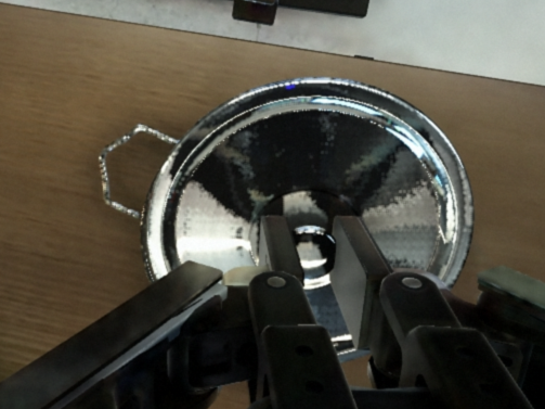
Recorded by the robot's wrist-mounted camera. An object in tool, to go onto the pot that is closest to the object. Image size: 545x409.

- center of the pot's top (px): (268, 240)
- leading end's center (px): (304, 235)
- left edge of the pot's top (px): (138, 236)
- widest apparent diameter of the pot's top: 266 px
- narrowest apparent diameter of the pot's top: 255 px
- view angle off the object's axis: 28 degrees
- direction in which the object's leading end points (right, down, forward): [0.08, -0.41, 0.91]
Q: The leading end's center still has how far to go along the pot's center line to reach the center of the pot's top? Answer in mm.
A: Can't tell exactly when looking along the axis: probably 24 to 47 mm. A look from the side would settle it.
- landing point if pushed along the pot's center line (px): (295, 212)
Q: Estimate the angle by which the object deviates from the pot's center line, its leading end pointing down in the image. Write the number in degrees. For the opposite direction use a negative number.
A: -13
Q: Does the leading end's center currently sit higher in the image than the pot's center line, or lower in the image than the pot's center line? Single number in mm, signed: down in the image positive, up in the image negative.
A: -11
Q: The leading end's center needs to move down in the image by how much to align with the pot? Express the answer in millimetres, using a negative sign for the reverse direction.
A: 11
